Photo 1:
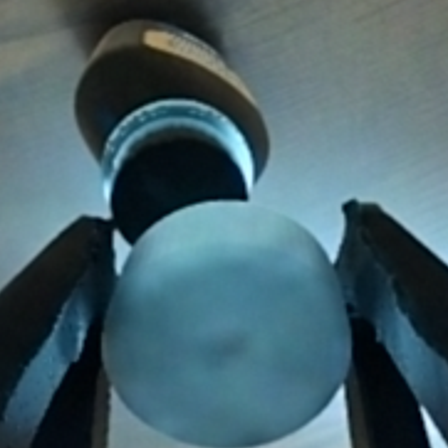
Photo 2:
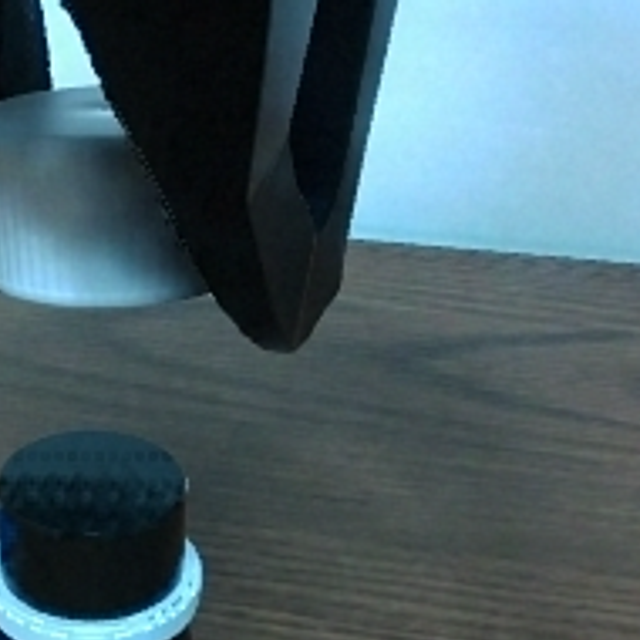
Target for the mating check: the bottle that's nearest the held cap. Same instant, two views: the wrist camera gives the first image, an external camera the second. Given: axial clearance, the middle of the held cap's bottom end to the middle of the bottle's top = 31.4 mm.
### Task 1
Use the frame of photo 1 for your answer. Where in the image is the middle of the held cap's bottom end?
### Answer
x=227, y=302
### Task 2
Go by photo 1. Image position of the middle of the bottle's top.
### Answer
x=179, y=204
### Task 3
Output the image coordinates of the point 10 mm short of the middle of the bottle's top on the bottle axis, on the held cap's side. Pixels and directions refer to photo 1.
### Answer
x=181, y=227
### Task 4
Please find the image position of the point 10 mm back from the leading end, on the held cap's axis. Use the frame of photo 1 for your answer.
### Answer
x=227, y=337
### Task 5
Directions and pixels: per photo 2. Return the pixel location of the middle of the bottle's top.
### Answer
x=91, y=478
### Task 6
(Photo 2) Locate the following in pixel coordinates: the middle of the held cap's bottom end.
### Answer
x=119, y=261
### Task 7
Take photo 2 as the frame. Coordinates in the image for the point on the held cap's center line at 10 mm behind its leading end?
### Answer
x=114, y=165
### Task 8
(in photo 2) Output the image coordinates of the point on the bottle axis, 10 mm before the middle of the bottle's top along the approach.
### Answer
x=90, y=410
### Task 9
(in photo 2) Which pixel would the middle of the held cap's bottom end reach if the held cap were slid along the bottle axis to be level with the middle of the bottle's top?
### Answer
x=118, y=500
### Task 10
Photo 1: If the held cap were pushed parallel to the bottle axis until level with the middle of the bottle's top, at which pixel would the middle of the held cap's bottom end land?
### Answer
x=210, y=215
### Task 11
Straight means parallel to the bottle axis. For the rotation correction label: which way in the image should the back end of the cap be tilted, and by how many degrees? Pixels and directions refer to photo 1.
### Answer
Right, 6°
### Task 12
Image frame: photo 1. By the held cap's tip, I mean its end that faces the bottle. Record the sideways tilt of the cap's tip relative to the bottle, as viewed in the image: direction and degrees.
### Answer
Right, 6°
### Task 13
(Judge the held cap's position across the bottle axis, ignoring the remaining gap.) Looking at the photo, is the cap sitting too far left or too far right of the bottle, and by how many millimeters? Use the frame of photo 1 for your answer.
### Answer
Too far right, 5 mm
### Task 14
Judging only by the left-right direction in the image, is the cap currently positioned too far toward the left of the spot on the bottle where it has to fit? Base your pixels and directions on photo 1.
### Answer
No
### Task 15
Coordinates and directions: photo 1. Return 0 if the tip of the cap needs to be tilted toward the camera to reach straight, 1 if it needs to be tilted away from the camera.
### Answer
0
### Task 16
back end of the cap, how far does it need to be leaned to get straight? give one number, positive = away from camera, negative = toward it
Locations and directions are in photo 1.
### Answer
+4°
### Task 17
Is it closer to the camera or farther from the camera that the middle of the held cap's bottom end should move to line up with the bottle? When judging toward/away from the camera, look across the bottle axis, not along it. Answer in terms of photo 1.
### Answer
closer
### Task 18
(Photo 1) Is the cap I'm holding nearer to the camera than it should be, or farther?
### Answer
It's farther than it should be.
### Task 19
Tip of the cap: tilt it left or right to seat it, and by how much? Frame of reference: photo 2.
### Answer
Left by 3°
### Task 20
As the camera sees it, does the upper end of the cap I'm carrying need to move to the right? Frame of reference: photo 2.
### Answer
Yes
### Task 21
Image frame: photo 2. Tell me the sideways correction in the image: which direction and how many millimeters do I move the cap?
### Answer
Left, 3 mm
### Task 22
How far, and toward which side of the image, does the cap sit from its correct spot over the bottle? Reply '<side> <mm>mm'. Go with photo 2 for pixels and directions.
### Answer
right 3mm
